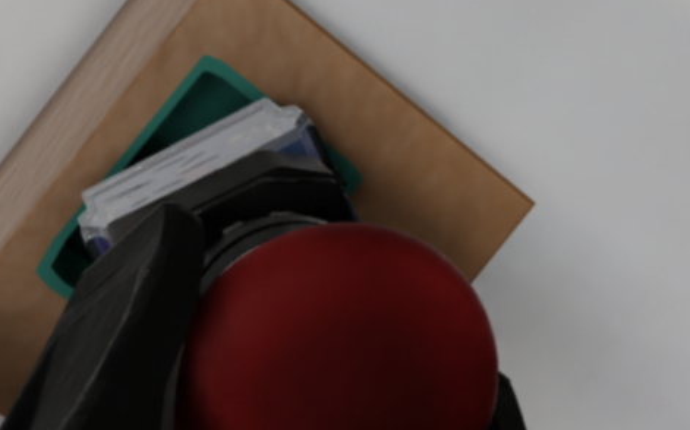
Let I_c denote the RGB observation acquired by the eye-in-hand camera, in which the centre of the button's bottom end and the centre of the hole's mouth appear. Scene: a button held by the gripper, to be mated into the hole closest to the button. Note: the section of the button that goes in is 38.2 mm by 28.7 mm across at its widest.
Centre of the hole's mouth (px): x=201, y=223
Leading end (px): x=211, y=218
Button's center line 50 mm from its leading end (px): x=289, y=327
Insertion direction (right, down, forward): [-0.22, -0.24, 0.95]
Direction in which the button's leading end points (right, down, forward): [-0.22, -0.24, 0.95]
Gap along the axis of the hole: 3 mm
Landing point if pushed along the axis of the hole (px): x=208, y=214
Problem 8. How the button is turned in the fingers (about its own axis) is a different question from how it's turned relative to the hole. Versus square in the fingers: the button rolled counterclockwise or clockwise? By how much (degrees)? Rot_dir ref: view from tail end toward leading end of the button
Clockwise, 32 deg
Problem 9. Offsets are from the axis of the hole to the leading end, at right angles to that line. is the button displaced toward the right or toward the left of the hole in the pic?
toward the right
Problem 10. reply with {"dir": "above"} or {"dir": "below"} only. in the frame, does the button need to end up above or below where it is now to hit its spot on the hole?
{"dir": "below"}
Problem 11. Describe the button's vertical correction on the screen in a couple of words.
Move it down
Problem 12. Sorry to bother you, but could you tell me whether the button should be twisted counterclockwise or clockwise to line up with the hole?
Counterclockwise
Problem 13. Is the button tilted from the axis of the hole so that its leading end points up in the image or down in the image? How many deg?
0 deg
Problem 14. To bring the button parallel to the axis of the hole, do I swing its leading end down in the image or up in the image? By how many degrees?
0 deg
